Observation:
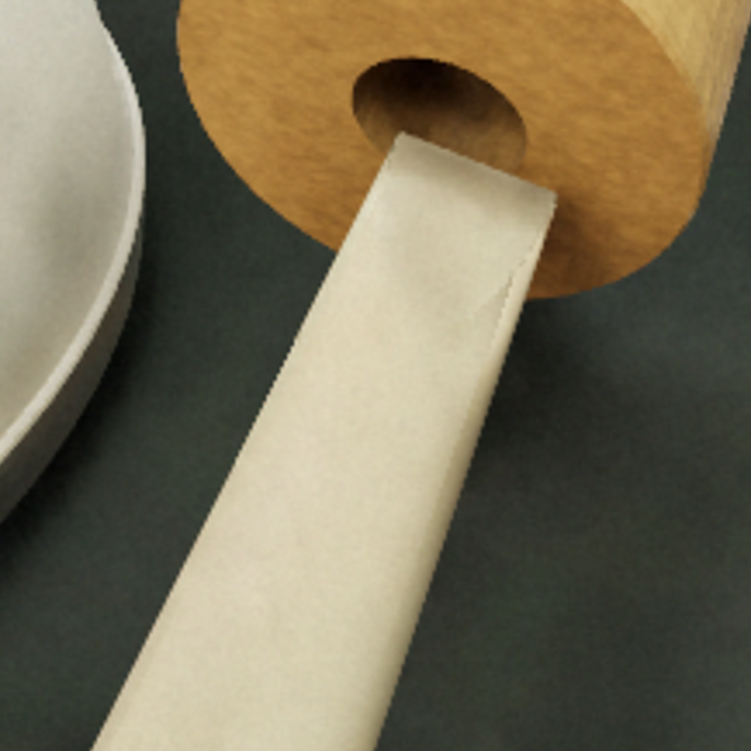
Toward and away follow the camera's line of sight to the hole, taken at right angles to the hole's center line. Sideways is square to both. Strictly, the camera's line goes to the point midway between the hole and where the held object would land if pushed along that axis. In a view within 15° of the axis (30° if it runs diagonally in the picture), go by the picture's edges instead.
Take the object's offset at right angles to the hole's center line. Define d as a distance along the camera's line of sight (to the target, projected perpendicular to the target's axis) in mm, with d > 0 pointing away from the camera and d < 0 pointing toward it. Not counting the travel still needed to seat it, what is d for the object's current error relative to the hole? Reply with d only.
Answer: 2.5

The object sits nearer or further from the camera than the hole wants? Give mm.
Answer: Further, 2.5 mm.

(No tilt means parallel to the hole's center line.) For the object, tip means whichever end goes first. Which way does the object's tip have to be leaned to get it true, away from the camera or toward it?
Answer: Toward

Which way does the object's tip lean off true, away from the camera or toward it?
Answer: Away

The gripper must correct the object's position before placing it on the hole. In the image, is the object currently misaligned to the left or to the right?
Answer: To the right

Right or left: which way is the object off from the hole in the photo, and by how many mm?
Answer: Right, 4.2 mm
